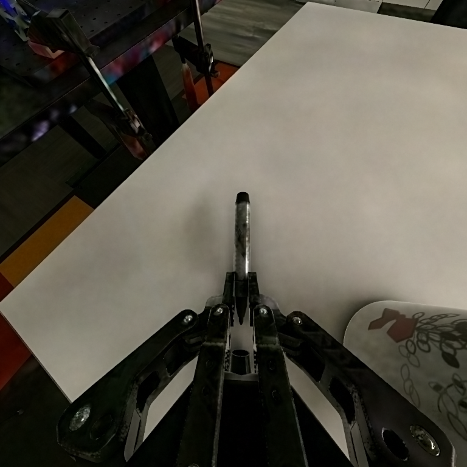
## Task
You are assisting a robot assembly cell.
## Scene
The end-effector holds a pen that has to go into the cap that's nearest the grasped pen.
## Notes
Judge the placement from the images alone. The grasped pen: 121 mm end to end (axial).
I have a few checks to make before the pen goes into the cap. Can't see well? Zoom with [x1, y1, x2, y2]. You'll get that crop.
[190, 270, 290, 370]
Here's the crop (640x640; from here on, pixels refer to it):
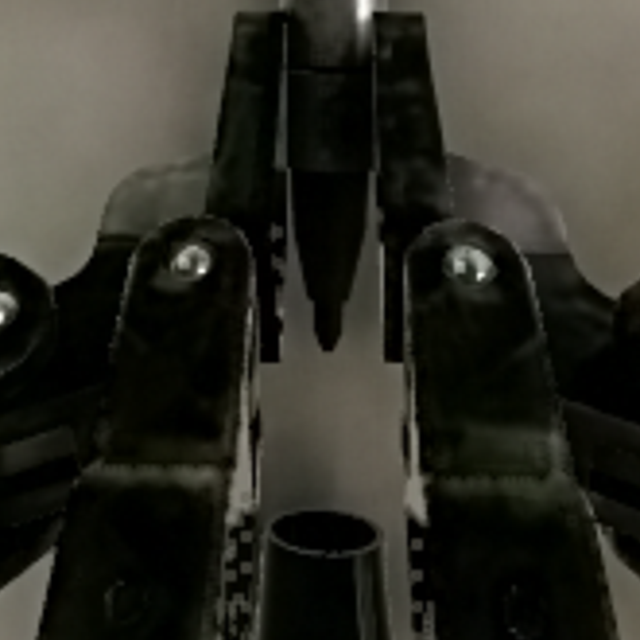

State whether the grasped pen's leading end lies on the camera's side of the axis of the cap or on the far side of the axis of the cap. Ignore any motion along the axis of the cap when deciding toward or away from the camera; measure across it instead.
camera's side

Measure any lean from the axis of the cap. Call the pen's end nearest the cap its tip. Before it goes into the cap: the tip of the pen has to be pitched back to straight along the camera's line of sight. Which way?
Toward the lens

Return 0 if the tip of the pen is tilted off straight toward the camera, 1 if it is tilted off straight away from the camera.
1

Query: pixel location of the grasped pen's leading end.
(327, 352)

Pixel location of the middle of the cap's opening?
(323, 531)

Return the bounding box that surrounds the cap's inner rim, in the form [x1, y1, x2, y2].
[271, 511, 376, 552]

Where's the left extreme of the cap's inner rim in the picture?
(271, 527)

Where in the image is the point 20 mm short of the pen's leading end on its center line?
(329, 191)

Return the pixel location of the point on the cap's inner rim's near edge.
(323, 552)

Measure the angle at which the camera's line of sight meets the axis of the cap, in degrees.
72

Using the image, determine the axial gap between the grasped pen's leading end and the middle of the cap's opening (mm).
21

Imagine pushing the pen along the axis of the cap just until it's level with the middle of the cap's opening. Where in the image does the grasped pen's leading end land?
(323, 545)
